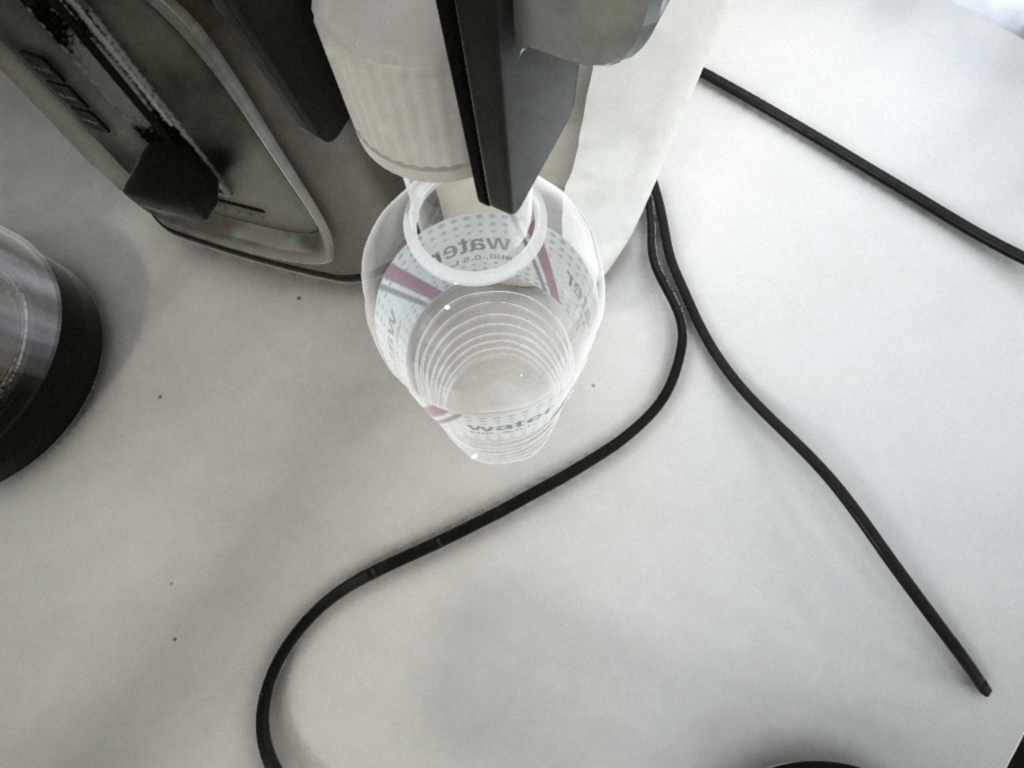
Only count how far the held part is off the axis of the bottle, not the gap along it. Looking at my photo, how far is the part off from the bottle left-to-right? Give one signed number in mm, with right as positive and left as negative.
-3 mm
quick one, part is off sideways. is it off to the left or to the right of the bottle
to the left
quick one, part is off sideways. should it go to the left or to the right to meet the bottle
to the right
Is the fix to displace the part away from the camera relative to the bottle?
No
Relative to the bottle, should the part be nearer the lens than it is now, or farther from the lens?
Nearer
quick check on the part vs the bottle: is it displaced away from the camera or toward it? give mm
away from the camera, 6 mm
